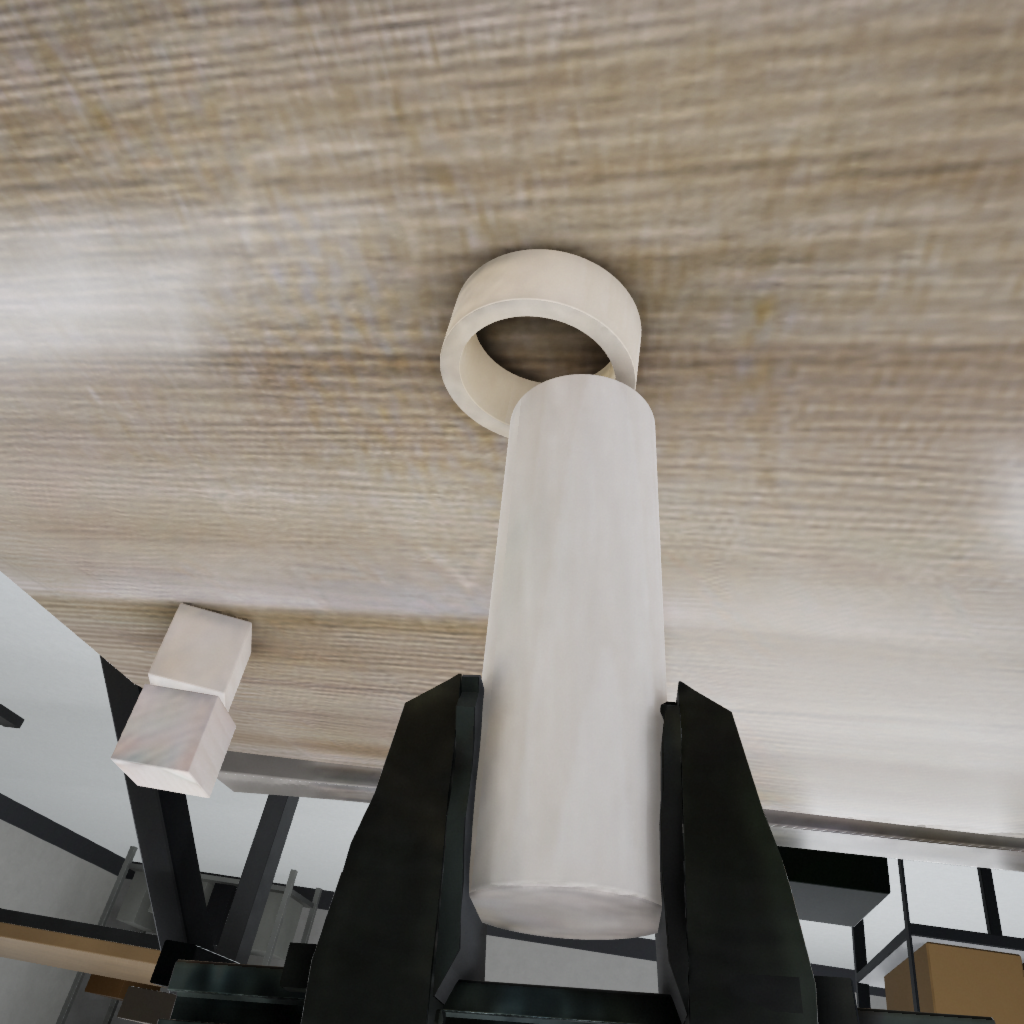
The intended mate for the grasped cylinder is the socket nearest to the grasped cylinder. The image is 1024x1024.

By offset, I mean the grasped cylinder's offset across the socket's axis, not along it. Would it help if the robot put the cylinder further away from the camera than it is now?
No
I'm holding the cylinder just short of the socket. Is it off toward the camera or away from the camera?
It's off away from the camera.
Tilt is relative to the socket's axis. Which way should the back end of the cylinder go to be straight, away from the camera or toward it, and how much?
Away from the camera, 2.5 degrees.
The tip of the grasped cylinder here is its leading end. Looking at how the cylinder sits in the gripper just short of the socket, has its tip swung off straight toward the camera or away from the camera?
Its tip has swung 2.5° away from the camera.
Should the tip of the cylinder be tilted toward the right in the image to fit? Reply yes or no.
yes
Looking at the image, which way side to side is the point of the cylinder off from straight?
Left
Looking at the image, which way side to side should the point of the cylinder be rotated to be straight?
Right
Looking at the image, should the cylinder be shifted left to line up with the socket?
Yes
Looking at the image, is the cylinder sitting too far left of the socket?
No
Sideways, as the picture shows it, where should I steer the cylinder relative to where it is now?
Further left
